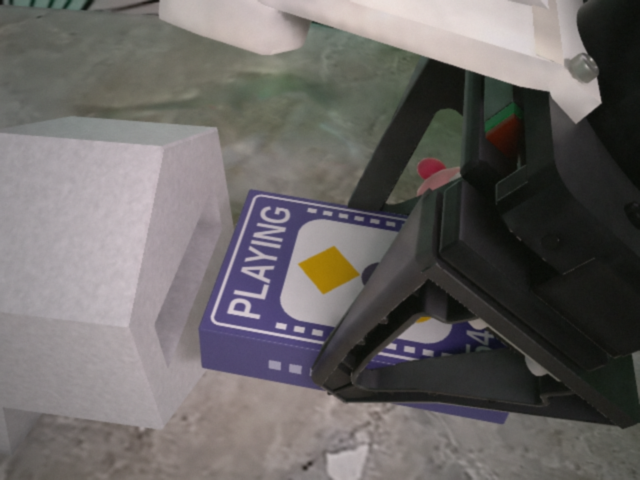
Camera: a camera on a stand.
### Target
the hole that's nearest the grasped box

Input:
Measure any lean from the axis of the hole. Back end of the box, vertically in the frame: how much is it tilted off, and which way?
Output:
4°, down

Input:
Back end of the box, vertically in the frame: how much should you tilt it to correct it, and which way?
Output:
4°, up

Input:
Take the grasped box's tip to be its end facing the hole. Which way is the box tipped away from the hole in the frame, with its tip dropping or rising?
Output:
rising

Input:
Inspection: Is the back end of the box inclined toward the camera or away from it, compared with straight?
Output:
The back end is inclined 4° away from the camera.

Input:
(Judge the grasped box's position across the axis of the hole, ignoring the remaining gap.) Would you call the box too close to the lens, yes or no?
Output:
Yes
